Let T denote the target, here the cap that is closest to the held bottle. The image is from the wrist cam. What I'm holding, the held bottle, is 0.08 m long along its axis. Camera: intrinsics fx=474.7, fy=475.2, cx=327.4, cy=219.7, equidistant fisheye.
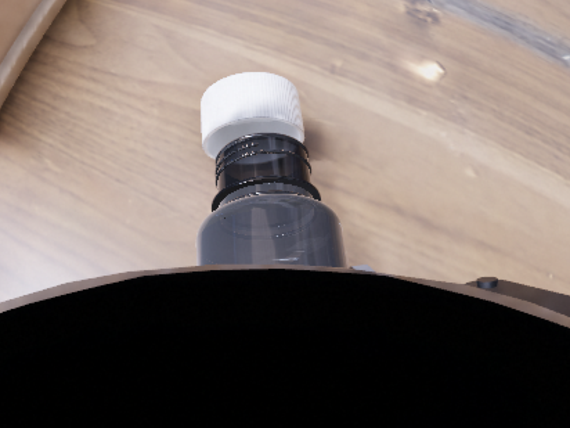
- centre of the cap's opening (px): (253, 143)
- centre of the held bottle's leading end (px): (262, 159)
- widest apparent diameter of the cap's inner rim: 94 px
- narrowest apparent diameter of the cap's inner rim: 43 px
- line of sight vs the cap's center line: 62 deg
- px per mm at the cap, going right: 2.8
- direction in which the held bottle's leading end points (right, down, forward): [-0.14, -0.89, 0.43]
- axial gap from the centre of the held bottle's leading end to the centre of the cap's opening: 8 mm
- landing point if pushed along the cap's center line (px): (260, 139)
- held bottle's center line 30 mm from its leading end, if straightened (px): (271, 242)
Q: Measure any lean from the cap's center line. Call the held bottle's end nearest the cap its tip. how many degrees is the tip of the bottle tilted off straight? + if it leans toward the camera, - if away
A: -8°
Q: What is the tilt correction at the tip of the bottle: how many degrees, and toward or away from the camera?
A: 8° toward the camera
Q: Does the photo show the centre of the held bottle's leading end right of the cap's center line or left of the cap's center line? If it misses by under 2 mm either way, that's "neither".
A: right
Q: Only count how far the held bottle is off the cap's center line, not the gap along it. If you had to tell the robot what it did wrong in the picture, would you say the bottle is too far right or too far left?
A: I'd say it's too far right.
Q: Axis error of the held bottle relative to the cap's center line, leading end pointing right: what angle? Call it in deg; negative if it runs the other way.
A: 1
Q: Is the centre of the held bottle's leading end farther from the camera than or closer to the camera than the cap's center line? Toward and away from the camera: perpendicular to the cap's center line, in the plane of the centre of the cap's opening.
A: closer
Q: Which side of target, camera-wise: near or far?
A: Near.
